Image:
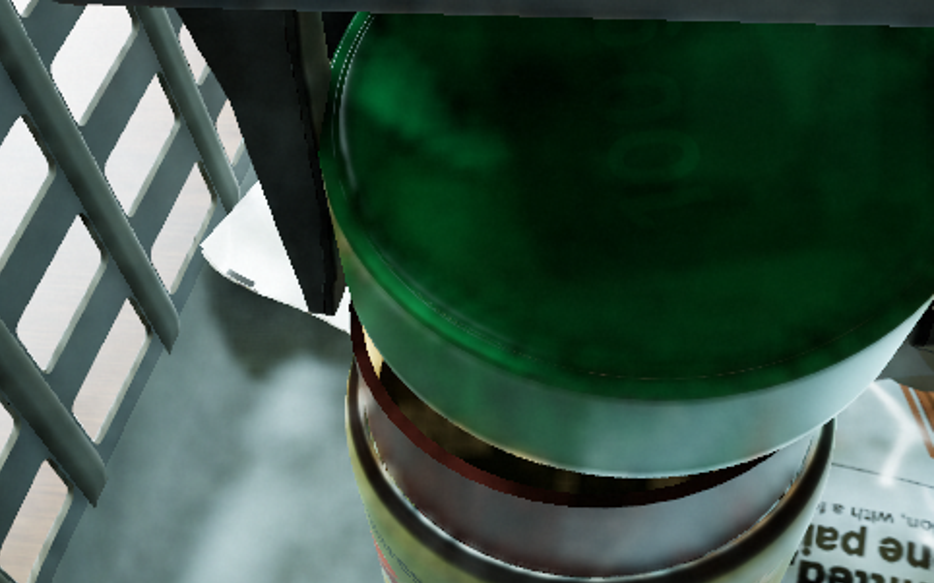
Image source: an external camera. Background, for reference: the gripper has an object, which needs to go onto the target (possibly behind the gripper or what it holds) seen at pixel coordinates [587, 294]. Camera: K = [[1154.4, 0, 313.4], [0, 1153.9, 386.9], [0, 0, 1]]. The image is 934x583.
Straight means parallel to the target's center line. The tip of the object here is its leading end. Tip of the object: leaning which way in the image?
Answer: Left

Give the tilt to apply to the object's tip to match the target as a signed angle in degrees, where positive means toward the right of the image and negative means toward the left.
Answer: +2.7°

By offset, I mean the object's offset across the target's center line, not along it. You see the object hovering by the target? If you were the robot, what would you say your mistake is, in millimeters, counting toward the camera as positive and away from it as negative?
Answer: -5 mm

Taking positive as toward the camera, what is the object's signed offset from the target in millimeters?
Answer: -5 mm

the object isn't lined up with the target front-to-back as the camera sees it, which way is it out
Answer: back, away from the camera

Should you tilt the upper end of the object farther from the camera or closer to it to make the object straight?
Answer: farther

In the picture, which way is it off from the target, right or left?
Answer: right

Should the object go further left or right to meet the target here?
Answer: left
